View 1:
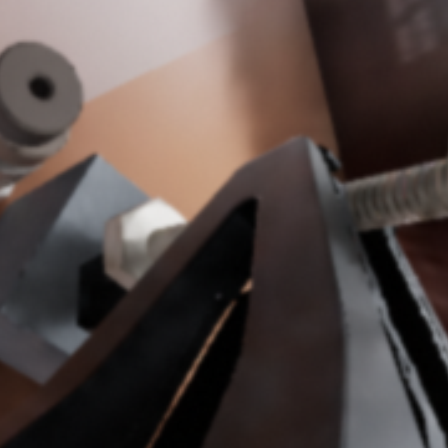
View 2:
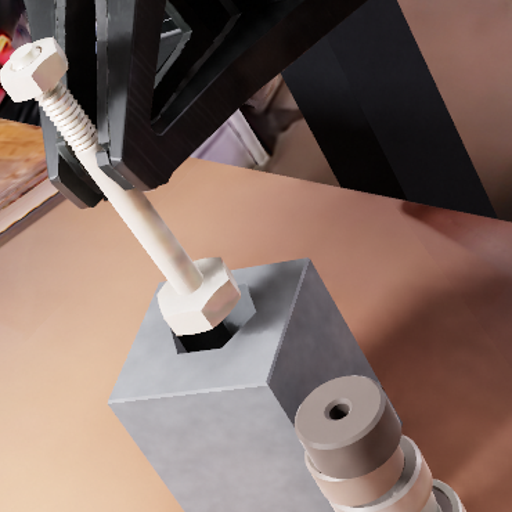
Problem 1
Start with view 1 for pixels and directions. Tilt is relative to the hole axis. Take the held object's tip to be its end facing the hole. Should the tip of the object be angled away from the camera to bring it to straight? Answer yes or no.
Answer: yes
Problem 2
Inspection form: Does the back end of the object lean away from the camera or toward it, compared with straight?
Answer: The back end leans 3° away from the camera.
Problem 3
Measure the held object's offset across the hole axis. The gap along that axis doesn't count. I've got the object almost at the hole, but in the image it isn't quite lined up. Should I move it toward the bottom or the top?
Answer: bottom
